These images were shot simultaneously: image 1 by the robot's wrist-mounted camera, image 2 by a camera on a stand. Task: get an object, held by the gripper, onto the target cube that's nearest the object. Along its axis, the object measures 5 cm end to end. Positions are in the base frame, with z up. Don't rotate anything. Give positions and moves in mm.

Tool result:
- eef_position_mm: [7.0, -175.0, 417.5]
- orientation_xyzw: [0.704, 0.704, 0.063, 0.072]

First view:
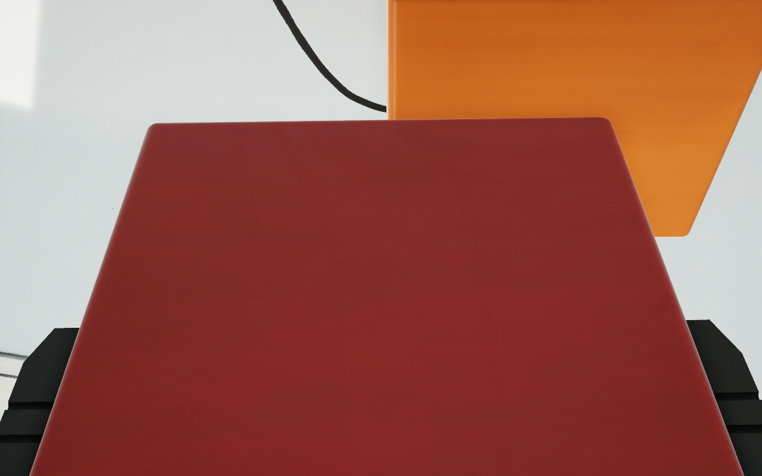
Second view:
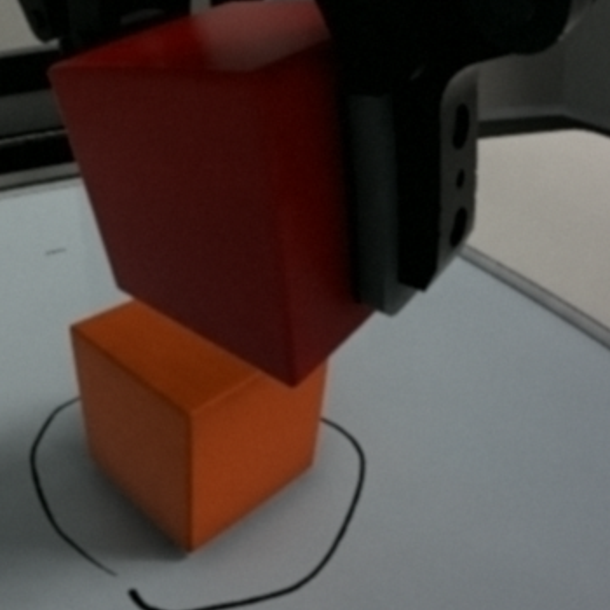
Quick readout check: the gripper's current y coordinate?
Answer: -175.0
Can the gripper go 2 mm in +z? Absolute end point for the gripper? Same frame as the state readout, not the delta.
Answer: [7.0, -175.0, 419.5]
